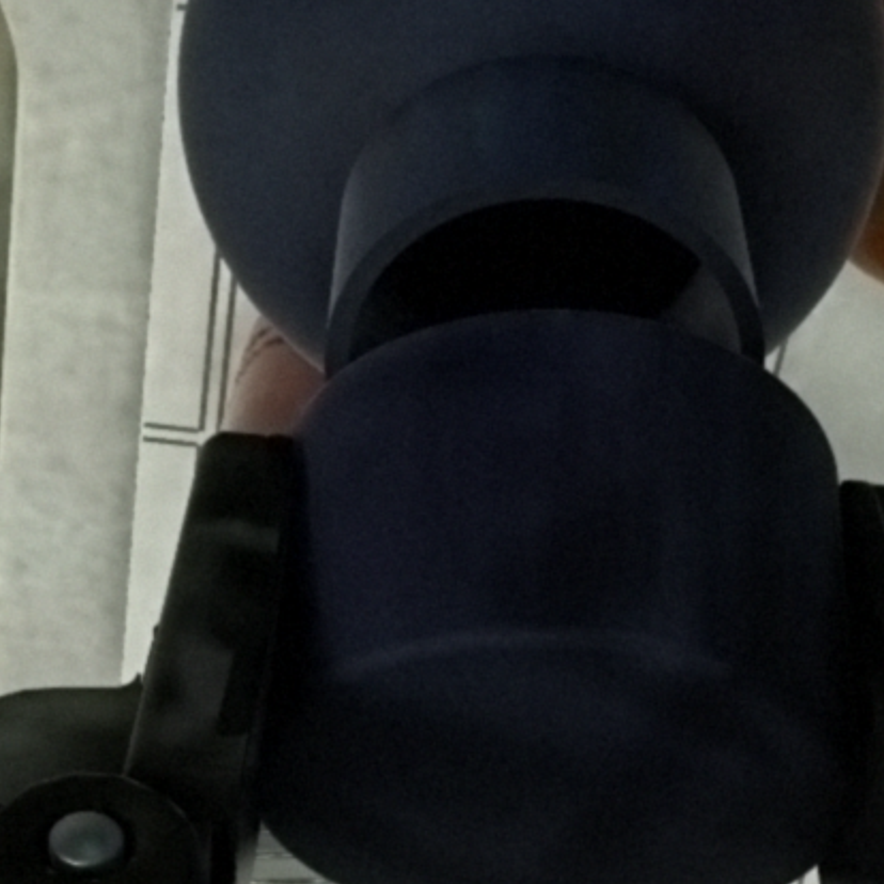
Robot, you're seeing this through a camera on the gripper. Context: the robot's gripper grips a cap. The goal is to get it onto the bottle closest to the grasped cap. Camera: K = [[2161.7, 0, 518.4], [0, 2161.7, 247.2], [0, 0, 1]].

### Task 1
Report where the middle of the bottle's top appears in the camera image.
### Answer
[544, 367]
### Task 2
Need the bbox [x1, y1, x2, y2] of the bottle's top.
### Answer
[326, 178, 766, 538]
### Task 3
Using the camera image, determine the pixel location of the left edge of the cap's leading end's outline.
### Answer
[286, 478]
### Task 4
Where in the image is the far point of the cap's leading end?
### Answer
[569, 629]
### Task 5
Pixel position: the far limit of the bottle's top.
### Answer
[552, 540]
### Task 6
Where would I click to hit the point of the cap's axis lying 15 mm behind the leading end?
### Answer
[555, 650]
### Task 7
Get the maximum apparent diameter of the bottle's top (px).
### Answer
441
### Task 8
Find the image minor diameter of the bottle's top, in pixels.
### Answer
360
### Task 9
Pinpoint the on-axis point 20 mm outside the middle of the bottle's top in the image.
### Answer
[550, 521]
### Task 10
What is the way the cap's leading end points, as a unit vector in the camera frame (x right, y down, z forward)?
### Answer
[0.04, -0.74, 0.67]
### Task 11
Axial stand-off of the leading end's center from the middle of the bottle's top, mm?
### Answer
14.6 mm
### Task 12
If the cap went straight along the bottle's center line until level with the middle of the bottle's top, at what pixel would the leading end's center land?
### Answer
[555, 371]
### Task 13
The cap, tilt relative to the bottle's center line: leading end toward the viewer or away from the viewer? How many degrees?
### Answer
16° toward
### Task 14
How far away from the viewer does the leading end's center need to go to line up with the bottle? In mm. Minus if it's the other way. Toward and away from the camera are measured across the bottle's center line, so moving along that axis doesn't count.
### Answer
-0.5
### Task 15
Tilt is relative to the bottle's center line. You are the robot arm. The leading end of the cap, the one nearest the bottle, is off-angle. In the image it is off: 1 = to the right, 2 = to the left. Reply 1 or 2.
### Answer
1
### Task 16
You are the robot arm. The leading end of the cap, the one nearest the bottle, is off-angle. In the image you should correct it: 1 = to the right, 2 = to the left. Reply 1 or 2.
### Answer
2
